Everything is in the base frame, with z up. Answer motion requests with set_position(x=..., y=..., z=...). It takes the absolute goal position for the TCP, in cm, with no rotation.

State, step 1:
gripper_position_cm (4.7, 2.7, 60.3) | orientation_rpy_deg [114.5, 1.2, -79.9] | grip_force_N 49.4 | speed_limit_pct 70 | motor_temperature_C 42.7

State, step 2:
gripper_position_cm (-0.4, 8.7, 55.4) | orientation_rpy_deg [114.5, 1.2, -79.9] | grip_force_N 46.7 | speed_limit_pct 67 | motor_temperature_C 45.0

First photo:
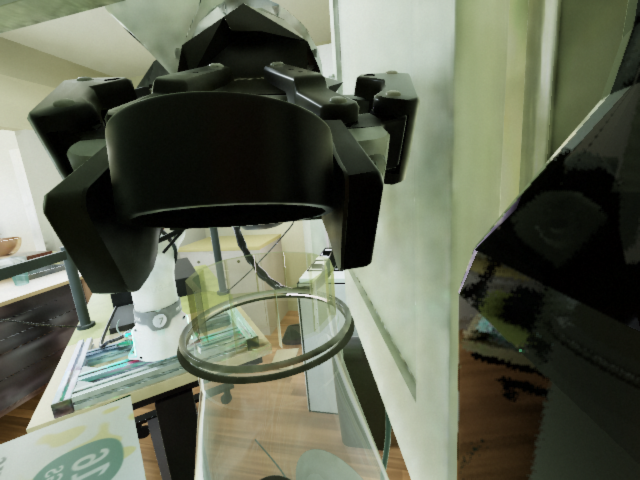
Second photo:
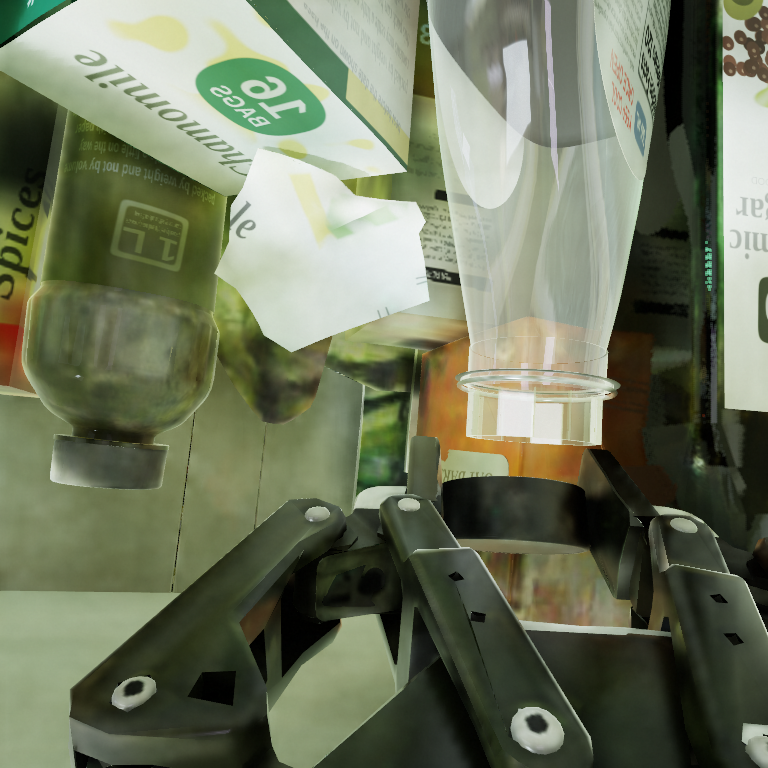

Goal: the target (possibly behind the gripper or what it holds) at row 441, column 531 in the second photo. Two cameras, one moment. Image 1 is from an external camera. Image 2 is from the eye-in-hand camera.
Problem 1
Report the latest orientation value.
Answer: [114.5, 1.2, -79.9]

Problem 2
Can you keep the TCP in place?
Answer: set_position(x=-0.4, y=8.7, z=55.4)
